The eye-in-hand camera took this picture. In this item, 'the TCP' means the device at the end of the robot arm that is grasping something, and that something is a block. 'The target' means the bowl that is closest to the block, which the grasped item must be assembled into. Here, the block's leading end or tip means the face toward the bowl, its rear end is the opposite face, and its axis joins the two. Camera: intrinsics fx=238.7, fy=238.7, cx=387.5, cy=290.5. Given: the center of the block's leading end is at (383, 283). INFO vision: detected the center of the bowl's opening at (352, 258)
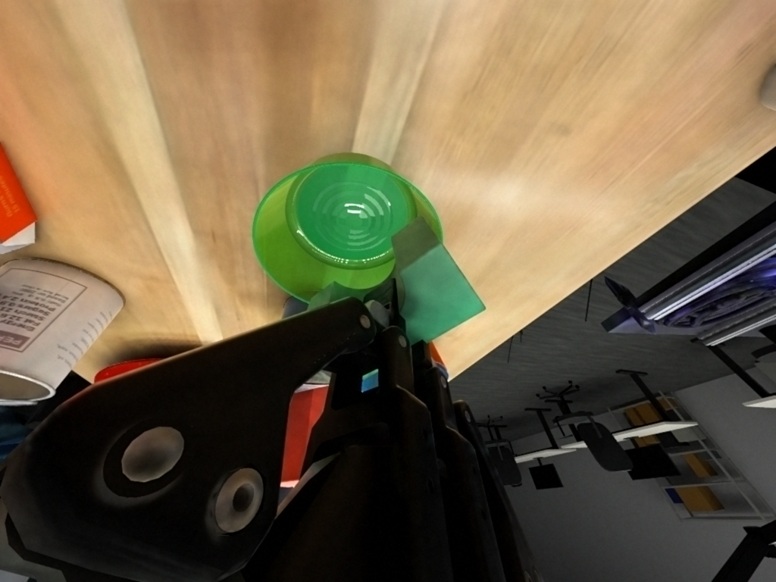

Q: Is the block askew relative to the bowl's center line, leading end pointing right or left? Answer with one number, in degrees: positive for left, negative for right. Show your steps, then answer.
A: Leading end at (383, 283)
20 mm back along its center line: (385, 305)
If it were straight, that would be at (386, 313)
The difference has a component of 0.8 px left
At about 2.05 px/mm, that's 0.8 / 2.05 = 0.4 mm
Its rear end leans asin(0.4 / 20) = 1° that way, so its leading end points right
So: -1
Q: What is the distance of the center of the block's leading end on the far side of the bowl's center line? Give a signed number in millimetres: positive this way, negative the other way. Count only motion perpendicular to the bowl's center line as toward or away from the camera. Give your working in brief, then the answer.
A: Leading end at (383, 283), bowl at (352, 258)
Gap along the axis ≈ 31.9 mm
Pushed straight in, it lands at (380, 246)
Its miss has a component of 11.5 px towards the camera
Scale that way ≈ 1.2 px/mm
Offset = 11.5 / 1.2 = 9.6 mm
So: -9.6
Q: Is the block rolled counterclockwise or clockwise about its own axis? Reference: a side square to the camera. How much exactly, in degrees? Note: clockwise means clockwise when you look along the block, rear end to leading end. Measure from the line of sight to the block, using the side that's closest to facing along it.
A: 33° counterclockwise
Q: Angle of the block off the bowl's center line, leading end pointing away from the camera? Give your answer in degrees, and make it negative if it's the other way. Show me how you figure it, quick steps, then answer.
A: If it were straight, the block would be seen about 48° from end-on
It's seen about 31° from end-on
Its rear end leans 48 - 31 = 17° towards the camera, so its leading end points away from the camera
So: +17
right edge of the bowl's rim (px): (439, 256)
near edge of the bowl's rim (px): (344, 165)
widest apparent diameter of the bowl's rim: 186 px
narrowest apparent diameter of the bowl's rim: 144 px
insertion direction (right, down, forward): [-0.08, -0.76, 0.65]
